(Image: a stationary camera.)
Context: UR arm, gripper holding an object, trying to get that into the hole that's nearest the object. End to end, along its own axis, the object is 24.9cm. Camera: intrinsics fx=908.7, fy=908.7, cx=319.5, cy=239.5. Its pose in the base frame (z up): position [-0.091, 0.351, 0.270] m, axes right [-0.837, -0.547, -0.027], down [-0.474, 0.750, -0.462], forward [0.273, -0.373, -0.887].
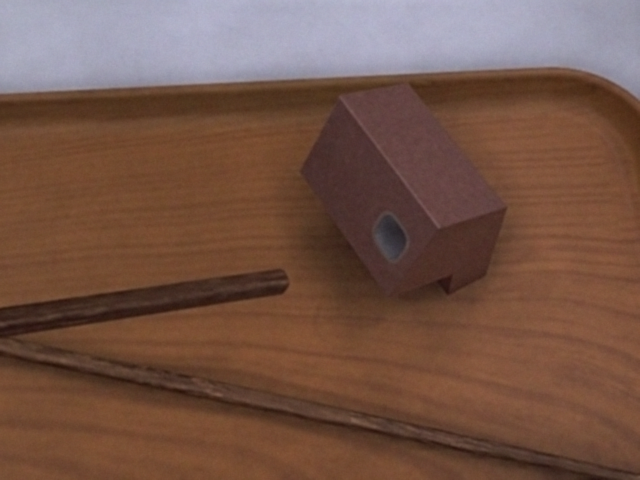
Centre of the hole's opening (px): (390, 237)
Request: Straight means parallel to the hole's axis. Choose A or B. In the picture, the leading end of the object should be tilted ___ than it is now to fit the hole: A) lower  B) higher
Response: B
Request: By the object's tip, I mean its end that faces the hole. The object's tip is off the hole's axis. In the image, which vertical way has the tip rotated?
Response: Down
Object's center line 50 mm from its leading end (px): (100, 308)
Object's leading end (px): (283, 281)
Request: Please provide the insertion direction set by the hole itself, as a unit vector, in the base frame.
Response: [-0.37, -0.81, -0.44]
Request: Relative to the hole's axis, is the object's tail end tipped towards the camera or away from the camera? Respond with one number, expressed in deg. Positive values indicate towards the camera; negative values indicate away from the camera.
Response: -1.3
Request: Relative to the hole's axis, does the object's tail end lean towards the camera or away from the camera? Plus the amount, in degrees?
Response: Away, 1.3°
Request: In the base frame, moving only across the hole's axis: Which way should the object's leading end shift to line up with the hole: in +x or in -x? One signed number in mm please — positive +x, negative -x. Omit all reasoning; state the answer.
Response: -1.3
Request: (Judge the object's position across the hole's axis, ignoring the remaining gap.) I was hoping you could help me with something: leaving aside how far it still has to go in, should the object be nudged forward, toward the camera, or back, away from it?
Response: forward
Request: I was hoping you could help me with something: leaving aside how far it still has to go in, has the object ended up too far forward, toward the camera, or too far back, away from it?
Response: back
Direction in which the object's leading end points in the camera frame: [0.82, -0.10, 0.57]
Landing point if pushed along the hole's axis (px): (381, 249)
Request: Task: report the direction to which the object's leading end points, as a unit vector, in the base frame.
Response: [-0.48, -0.73, -0.48]
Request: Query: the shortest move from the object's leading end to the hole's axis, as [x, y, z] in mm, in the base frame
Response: [-1.3, -2.3, 5.3]
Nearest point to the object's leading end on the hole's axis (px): (291, 268)
